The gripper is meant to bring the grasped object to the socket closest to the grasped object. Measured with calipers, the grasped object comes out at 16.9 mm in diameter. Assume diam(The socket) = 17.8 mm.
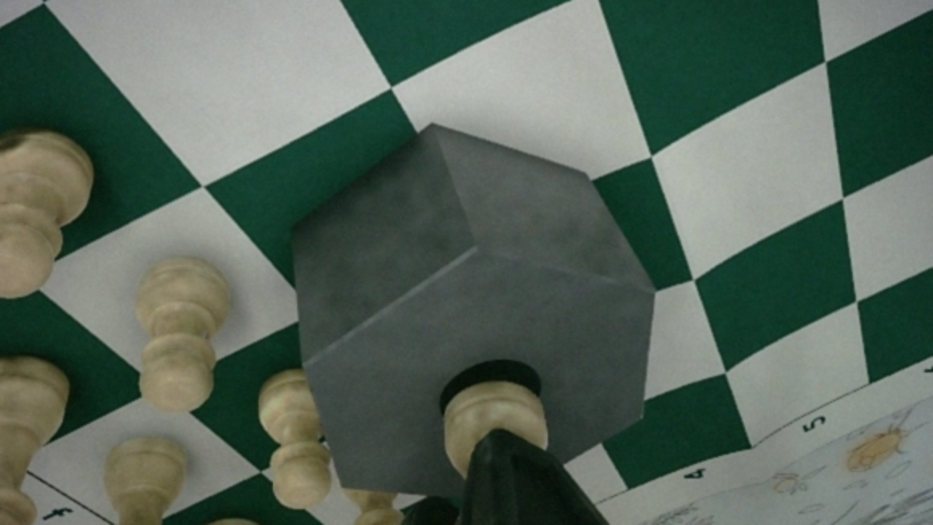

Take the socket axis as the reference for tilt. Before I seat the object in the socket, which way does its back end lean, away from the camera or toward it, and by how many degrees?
Toward the camera, by 7 degrees.
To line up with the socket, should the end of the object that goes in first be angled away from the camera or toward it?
toward
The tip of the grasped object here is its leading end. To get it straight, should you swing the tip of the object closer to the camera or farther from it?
closer
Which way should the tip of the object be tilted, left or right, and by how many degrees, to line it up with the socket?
Left, 8 degrees
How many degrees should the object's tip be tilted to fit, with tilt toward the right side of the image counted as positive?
-8°
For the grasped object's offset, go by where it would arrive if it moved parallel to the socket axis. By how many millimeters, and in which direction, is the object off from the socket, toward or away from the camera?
2.4 mm away from the camera
